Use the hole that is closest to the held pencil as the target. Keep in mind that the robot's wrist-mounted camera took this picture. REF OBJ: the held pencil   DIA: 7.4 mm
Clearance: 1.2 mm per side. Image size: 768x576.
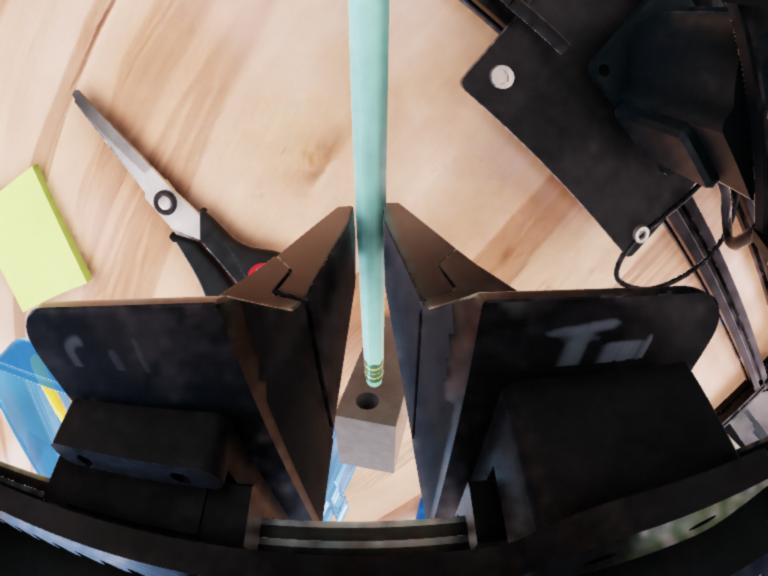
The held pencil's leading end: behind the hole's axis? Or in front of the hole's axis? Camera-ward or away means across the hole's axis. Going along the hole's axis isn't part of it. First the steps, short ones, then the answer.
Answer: Leading end at x=374, y=381, hole at x=367, y=400
Gap along the axis ≈ 9.5 mm
Pushed straight in, it lands at x=374, y=396
Its miss has a component of 3.8 px away from the viewer
Scale that way ≈ 1.71 px/mm
Offset = 3.8 / 1.71 = 2.2 mm
=> Behind
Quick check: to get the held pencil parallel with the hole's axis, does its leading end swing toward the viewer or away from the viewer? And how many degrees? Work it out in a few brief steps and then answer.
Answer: If it were straight, the held pencil would be seen about 45° from end-on
It's seen about 28° from end-on
Its rear end leans 45 - 28 = 17° toward the viewer, so its leading end points away from the viewer
=> Toward, 17°
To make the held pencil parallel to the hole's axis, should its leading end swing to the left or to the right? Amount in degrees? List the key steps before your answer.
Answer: Leading end at x=374, y=381
50 mm back along its center line: x=372, y=305
If it were straight, that would be at x=373, y=275
The difference has a component of 1.2 px to the left
At about 3.08 px/mm, that's 1.2 / 3.08 = 0.4 mm
Its rear end leans asin(0.4 / 50) = 0° that way
=> 0°
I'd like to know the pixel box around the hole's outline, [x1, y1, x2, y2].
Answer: [355, 392, 379, 409]
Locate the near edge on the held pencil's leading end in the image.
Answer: x=374, y=388
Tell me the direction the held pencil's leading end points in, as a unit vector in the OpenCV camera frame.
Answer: [-0.01, 0.66, 0.75]
